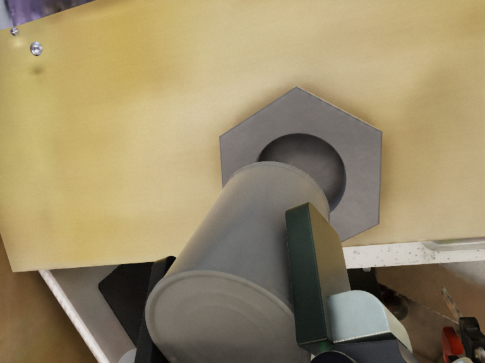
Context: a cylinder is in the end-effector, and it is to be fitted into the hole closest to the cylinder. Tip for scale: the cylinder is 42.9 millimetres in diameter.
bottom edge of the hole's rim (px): x=296, y=223
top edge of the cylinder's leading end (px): x=271, y=161
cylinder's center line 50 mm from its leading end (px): x=236, y=305
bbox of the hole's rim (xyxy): [252, 133, 346, 223]
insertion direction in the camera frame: [0.19, -0.23, 0.95]
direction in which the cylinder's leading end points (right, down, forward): [0.27, -0.44, 0.86]
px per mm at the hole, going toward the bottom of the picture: 2.0
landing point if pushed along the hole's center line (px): x=282, y=187
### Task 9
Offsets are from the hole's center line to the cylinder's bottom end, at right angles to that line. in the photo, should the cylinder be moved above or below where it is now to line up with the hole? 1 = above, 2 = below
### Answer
1
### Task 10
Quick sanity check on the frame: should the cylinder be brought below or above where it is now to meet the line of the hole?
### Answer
Above
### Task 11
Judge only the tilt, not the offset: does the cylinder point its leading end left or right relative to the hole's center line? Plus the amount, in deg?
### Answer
right, 5 deg
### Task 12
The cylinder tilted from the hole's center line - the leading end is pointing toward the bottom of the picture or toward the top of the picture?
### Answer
up
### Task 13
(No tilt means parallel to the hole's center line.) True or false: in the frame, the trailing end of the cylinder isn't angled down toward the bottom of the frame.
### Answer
False
